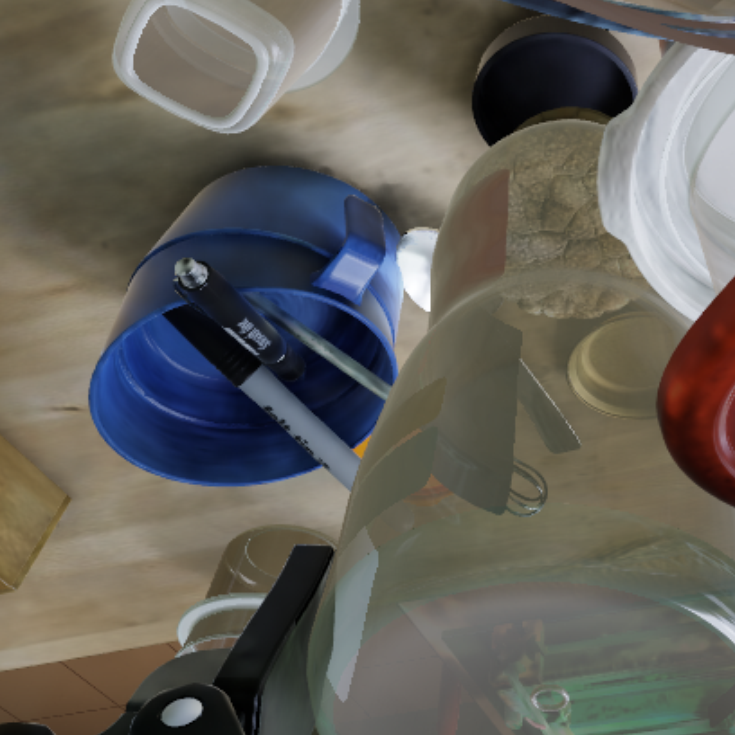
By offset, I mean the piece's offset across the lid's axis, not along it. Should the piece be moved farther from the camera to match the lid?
No
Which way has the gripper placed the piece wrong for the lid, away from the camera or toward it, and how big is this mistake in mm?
Away from the camera, 19 mm.
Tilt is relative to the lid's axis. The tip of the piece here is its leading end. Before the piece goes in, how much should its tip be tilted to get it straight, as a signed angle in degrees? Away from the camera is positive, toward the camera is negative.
-9°
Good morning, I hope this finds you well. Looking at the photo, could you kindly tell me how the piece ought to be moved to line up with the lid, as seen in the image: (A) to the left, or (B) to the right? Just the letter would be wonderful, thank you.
A
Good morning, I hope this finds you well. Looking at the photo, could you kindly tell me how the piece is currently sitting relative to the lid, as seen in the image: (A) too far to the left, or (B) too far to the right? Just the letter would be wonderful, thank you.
B
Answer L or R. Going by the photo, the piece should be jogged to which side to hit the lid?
L
